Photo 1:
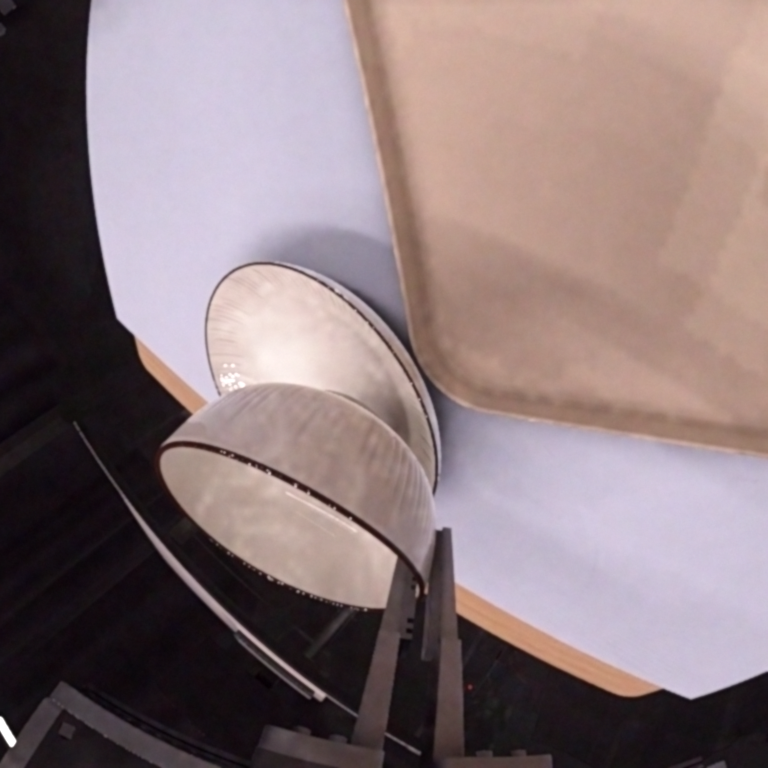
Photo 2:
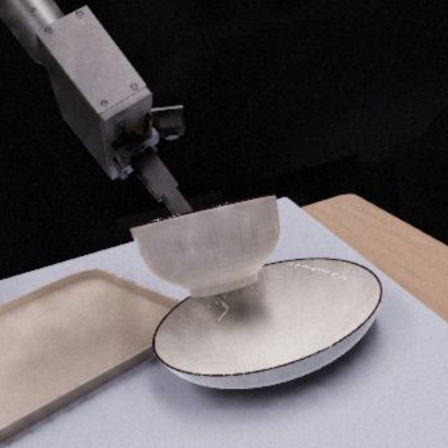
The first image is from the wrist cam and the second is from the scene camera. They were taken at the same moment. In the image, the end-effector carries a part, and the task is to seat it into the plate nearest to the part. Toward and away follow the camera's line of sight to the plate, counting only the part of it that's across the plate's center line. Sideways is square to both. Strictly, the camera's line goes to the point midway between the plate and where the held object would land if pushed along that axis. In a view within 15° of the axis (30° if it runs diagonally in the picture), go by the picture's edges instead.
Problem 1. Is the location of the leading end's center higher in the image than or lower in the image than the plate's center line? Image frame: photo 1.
lower
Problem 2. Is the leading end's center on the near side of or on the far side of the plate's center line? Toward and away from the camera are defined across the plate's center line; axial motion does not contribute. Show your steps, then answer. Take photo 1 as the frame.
Photo 1: leading end at [341, 432], plate at [297, 416]
Photo 2: leading end at [225, 288], plate at [267, 307]
Let g be the gap along the axis, d the offset away from photo 1's camera, and s the offset downward in photo 1
s ≈ 20.9 mm
In photo 1 it looks -12.0 mm out along the axis: 0.86 g + 0.51 d - 0.03 s = -12.0
In photo 2 it looks -28.8 mm across the axis (right is positive): 0.92 d + 0.38 s = -28.8
Solving: g = 10.5 mm, d = -39.9 mm
So: near side
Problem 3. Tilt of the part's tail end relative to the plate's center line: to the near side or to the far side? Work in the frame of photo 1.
near side
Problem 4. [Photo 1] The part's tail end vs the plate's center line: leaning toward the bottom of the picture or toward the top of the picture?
down
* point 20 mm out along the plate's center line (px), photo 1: [272, 435]
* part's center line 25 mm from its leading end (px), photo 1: [318, 472]
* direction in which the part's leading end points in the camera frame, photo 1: [0.32, -0.63, 0.71]
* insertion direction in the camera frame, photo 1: [0.55, -0.47, 0.69]
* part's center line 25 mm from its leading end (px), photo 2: [217, 258]
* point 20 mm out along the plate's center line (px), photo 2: [260, 284]
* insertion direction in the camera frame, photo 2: [0.20, 0.88, 0.43]
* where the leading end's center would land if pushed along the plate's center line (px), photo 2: [228, 299]
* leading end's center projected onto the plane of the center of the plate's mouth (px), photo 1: [353, 421]
